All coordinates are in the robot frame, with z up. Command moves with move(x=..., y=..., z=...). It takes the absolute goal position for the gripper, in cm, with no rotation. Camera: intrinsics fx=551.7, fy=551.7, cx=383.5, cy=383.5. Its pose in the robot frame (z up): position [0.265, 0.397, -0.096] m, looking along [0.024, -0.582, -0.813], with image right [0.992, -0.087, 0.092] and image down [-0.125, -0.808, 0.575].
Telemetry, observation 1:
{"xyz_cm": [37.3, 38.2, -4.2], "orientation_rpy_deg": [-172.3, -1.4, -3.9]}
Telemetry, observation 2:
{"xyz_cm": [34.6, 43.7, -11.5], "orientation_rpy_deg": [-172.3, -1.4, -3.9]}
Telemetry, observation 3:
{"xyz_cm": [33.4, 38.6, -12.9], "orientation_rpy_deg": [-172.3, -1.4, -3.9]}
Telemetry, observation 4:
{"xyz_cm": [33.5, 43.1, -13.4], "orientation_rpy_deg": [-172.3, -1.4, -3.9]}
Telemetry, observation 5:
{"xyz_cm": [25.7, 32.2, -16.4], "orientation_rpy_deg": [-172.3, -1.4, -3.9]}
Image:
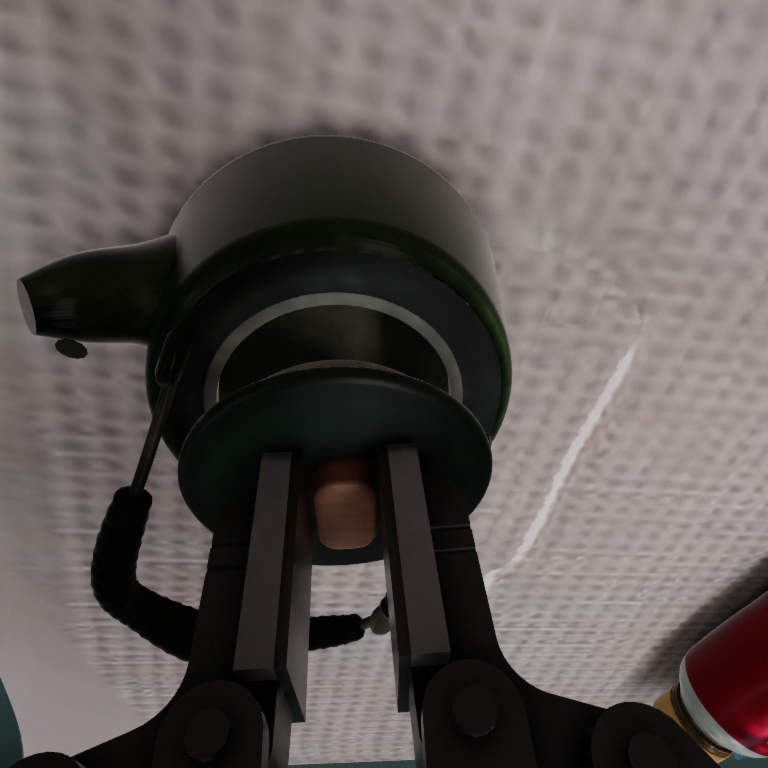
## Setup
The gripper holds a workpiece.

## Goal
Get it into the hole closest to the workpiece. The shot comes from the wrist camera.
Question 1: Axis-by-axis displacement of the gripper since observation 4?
[-7.8, -10.9, -3.0]

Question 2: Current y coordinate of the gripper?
32.2 cm

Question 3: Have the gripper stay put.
move(x=25.7, y=32.2, z=-16.4)
